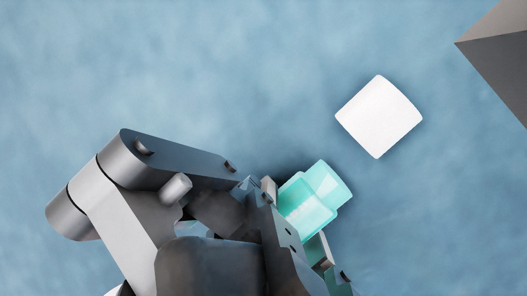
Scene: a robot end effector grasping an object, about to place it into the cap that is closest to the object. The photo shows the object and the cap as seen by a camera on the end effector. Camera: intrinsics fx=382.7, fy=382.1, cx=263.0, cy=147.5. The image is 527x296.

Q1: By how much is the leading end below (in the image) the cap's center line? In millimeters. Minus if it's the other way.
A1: 7.3
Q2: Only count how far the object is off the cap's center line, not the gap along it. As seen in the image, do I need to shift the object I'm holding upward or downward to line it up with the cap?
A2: upward
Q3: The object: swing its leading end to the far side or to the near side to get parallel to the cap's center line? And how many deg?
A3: near side, 1°
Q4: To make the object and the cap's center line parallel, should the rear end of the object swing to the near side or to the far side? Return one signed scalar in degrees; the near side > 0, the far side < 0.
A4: -1
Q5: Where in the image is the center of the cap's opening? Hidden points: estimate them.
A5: [355, 137]
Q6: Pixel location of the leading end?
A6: [336, 177]
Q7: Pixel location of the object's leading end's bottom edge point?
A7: [353, 195]
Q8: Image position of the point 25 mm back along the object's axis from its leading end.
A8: [293, 213]
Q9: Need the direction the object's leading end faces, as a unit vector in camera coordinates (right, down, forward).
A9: [0.72, -0.66, -0.21]
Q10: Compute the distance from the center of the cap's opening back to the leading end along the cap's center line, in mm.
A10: 17.5 mm
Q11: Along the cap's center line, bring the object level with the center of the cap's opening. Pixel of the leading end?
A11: [367, 149]
